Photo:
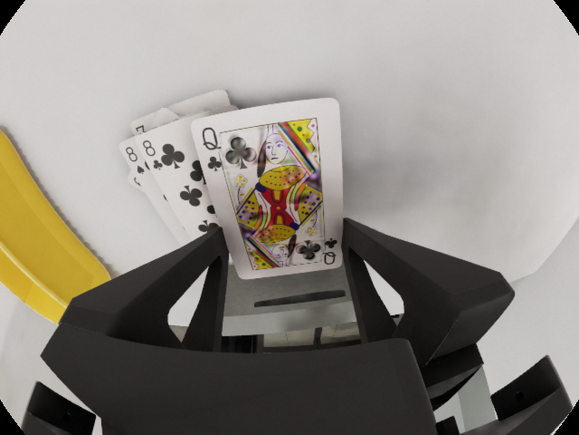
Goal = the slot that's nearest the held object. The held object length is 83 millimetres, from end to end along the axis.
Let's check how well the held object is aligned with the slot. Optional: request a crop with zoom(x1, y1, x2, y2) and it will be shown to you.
zoom(170, 50, 480, 360)
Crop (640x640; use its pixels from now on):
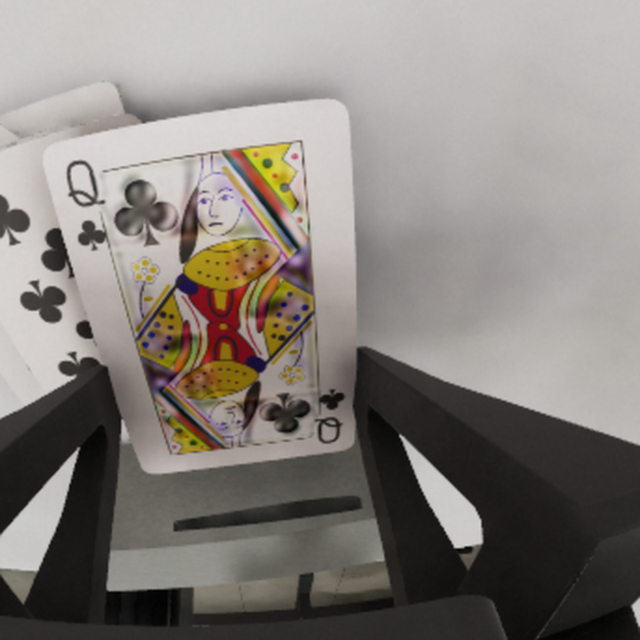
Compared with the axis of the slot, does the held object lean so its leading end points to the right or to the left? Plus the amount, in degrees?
left, 4°
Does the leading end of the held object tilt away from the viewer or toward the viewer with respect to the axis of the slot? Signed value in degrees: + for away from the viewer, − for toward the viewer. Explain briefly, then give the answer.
Leading end at (248, 463)
50 mm back along its center line: (216, 288)
If it were straight, that would be at (204, 314)
The difference has a component of 24.4 px away from the viewer
At about 3.23 px/mm, that's 24.4 / 3.23 = 7.6 mm
Its back end leans asin(7.6 / 50) = 9° that way, so its leading end points toward the viewer
Answer: -9
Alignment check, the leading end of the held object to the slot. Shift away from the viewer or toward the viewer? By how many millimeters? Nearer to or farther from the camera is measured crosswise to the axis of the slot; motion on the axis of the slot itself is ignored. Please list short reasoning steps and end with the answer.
Leading end at (248, 463), slot at (266, 513)
Gap along the axis ≈ 34.2 mm
Pushed straight in, it lands at (266, 520)
Its miss has a component of 6.0 px toward the viewer
Scale that way ≈ 2.81 px/mm
Offset = 6.0 / 2.81 = 2.1 mm
Answer: away, 2.1 mm
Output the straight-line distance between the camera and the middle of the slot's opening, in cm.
15.6 cm
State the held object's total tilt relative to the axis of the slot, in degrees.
10°
